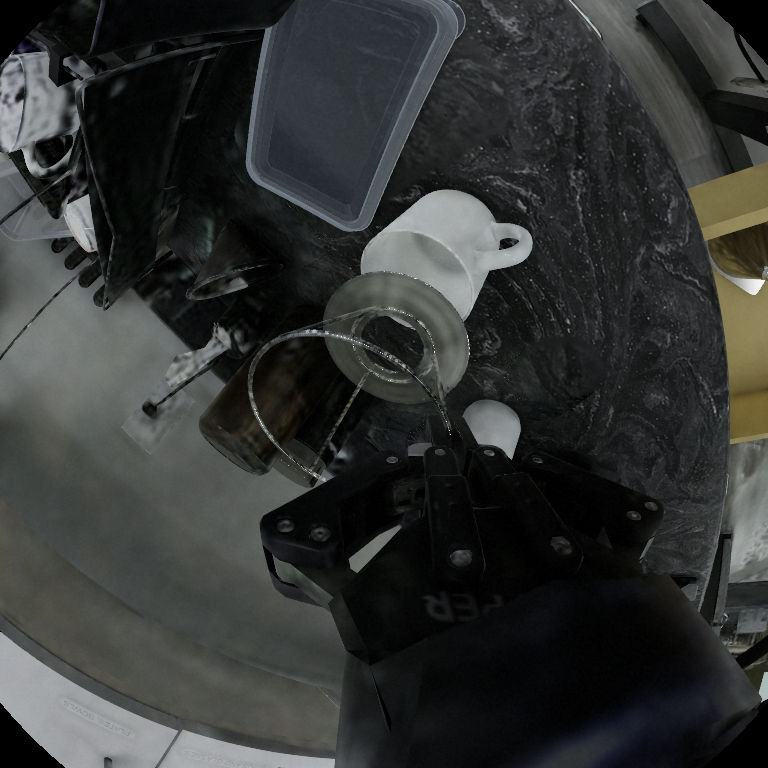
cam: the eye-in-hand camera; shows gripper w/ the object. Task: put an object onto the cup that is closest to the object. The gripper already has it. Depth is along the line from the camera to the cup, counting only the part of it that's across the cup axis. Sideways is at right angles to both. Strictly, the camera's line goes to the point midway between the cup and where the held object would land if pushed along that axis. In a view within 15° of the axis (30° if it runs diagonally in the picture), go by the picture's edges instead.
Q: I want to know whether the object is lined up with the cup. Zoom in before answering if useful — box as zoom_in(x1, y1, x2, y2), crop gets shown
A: zoom_in(140, 180, 510, 550)
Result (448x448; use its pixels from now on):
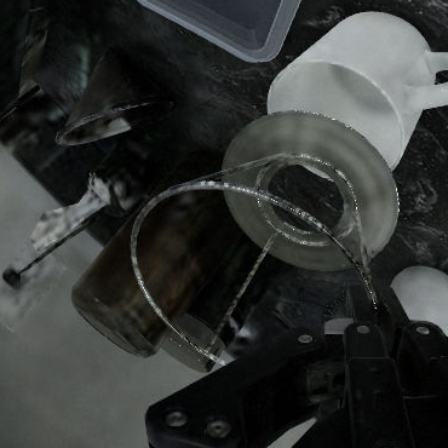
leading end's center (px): (305, 198)
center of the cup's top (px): (331, 127)
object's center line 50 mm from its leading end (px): (270, 257)
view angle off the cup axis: 42.6°
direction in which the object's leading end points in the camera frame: [0.33, -0.61, 0.72]

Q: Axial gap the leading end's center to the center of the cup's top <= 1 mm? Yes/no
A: no
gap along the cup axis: 27.3 mm
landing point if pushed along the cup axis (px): (326, 167)
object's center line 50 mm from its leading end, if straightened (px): (258, 269)

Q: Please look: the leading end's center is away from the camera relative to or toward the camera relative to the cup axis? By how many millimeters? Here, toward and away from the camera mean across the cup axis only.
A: away, 28.1 mm

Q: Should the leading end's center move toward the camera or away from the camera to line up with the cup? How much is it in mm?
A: toward, 28.1 mm

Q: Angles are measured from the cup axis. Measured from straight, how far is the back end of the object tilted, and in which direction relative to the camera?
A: 15.6°, toward the camera

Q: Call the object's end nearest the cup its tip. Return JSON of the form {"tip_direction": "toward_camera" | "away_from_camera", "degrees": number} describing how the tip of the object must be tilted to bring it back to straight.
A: {"tip_direction": "toward_camera", "degrees": 15.6}
